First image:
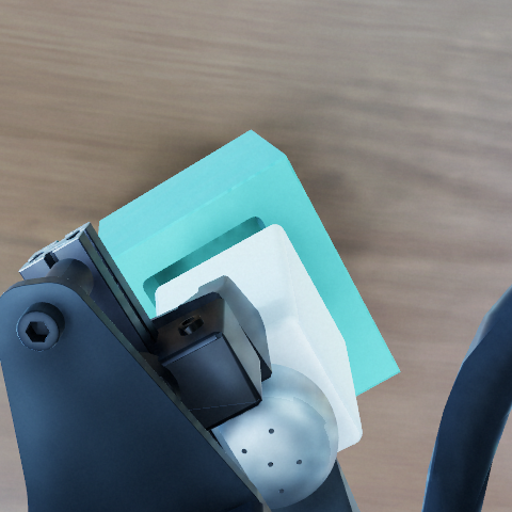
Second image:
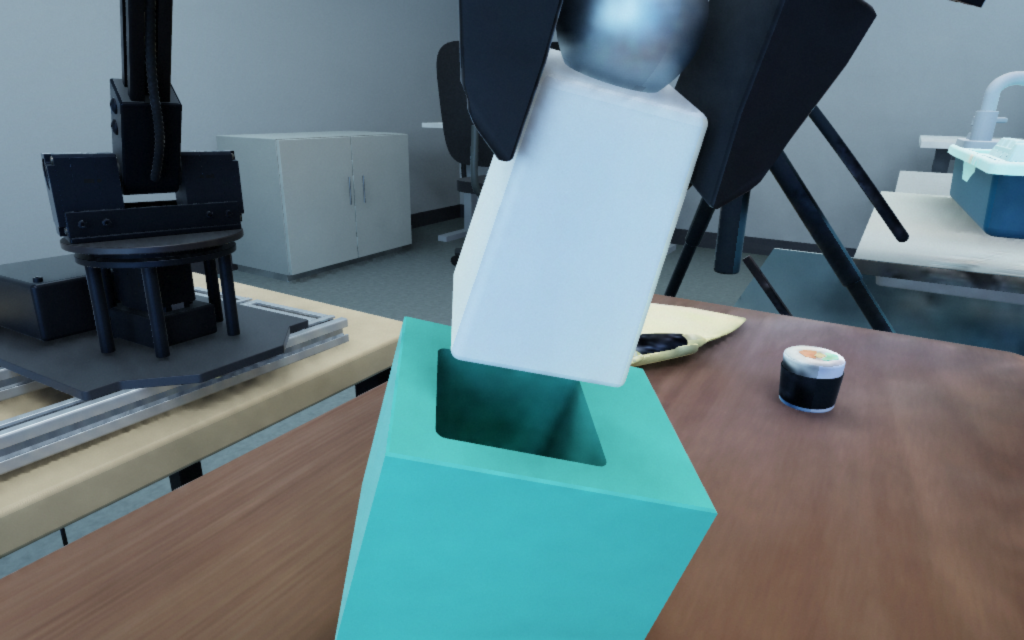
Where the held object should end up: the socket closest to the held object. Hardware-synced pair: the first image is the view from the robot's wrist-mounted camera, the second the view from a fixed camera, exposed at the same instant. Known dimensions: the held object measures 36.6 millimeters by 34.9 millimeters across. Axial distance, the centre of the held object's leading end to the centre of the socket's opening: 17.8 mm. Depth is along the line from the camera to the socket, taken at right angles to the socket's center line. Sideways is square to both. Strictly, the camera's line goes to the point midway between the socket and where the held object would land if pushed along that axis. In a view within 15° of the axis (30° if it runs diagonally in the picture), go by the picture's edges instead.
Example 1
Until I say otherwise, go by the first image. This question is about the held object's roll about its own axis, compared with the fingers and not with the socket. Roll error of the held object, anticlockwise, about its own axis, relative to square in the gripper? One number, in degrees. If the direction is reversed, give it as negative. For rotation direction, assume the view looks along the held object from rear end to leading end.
0

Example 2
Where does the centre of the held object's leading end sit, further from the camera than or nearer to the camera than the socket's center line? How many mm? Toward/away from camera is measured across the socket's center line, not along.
Nearer, 2 mm

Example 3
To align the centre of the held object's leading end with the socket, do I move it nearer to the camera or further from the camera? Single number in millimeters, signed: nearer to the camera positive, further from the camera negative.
-2

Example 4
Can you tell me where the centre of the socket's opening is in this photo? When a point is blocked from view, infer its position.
[233, 307]

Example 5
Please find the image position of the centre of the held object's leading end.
[250, 317]

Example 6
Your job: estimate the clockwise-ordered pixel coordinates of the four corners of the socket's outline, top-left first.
[139, 283], [258, 213], [323, 329], [209, 394]

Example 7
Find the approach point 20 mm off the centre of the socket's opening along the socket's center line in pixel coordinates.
[243, 331]

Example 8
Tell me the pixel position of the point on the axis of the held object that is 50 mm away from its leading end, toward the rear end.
[261, 403]

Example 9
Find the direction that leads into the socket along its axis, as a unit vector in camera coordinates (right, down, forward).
[-0.08, -0.35, 0.93]

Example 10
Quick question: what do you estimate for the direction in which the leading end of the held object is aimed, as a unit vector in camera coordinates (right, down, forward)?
[0.03, -0.36, 0.93]

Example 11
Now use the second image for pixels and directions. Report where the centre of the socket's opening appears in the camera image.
[516, 402]

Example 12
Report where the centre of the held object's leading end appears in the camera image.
[531, 328]

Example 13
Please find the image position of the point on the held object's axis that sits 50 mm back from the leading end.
[606, 105]

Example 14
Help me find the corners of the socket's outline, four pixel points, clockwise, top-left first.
[437, 346], [578, 376], [608, 468], [435, 436]

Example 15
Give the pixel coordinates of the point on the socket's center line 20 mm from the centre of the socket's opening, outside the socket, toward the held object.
[543, 328]

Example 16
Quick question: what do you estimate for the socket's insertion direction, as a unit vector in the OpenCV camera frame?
[-0.29, 0.86, 0.42]

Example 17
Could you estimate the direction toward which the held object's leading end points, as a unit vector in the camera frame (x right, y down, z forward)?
[-0.26, 0.82, 0.51]

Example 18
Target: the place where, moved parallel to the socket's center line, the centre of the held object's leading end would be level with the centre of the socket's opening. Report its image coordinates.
[508, 393]

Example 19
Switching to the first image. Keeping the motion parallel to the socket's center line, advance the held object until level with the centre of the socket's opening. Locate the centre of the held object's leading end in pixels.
[240, 296]
